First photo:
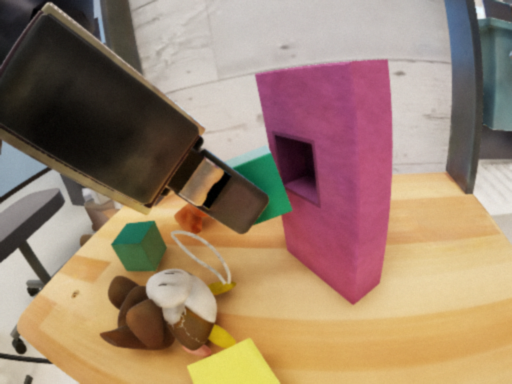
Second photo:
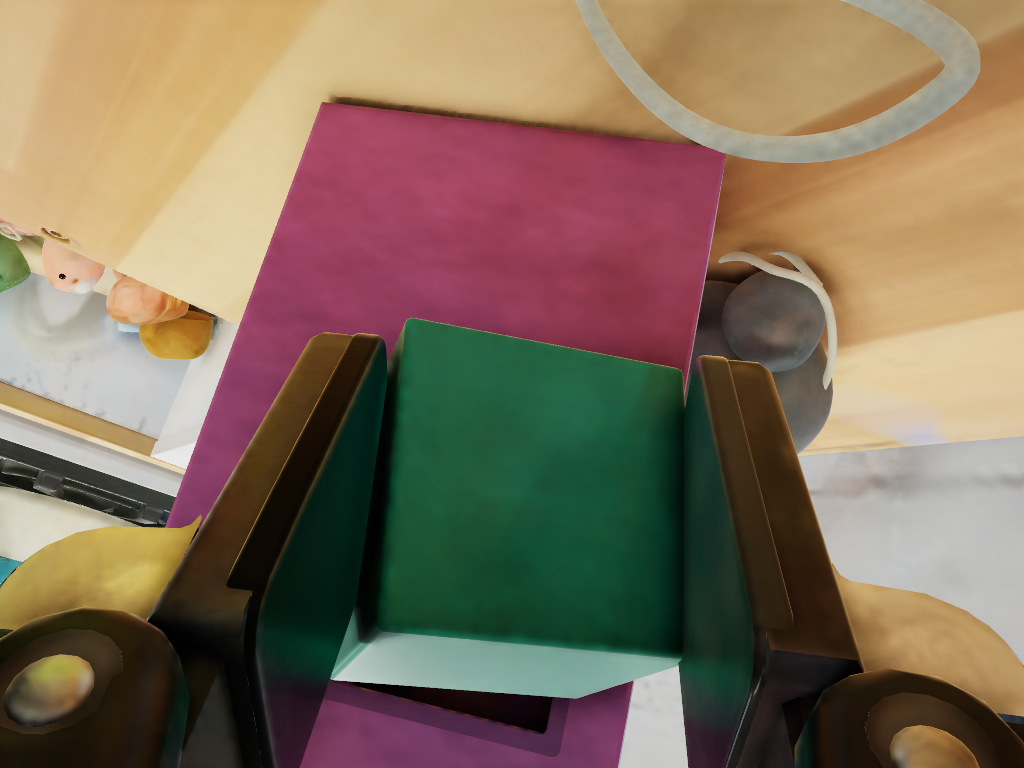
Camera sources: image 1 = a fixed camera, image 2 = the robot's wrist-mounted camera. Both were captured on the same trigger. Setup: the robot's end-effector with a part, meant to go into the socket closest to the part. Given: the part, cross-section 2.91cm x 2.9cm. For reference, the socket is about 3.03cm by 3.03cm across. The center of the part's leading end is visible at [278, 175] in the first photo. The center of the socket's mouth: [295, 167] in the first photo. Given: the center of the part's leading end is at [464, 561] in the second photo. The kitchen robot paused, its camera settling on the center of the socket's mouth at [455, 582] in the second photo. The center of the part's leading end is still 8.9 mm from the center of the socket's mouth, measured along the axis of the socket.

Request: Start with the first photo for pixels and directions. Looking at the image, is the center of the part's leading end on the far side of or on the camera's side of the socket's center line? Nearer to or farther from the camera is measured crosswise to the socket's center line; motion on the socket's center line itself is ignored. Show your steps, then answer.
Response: The first photo: leading end at [278, 175], socket at [295, 167]
The second photo: leading end at [464, 561], socket at [455, 582]
Let g be the gap along the axis, d the offset away from the first photo's camera, and s the offset downward in the first photo
s ≈ 0.3 mm
In the first photo it looks 9.1 mm out along the axis: 0.86 g + 0.52 d = 9.1
In the second photo it looks -2.5 mm across the axis (down is positive): -0.81 d - 0.58 s = -2.5
Solving: g = 8.8 mm, d = 2.9 mm
Final answer: far side

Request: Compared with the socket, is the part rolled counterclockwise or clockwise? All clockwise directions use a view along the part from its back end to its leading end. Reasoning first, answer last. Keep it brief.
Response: Across its leading end, its midline runs from [268, 148] to [288, 200]
Matched to the socket, that would run from [269, 149] to [287, 198]
So it's rolled about 11° counterclockwise
Final answer: counterclockwise

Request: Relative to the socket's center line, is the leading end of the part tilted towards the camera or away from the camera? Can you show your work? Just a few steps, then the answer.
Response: Leading end at [278, 175]
10 mm back along its center line: [260, 182]
If it were straight, that would be at [261, 182]
The difference has a component of 3.4 px away from the camera
At about 0.79 px/mm, that's 3.4 / 0.79 = 4.3 mm
Its back end leans asin(4.3 / 10) = 25° that way, so its leading end points towards the camera
Final answer: towards
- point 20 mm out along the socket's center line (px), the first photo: [261, 181]
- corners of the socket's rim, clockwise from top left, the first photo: [274, 134], [311, 143], [317, 203], [283, 185]
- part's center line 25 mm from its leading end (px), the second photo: [535, 495]
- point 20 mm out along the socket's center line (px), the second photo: [421, 551]
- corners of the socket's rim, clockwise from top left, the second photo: [376, 449], [595, 491], [545, 735], [309, 676]
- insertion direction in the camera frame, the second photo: [0.12, 0.37, 0.92]
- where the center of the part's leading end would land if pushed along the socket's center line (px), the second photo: [476, 574]
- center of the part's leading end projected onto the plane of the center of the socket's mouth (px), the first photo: [293, 169]
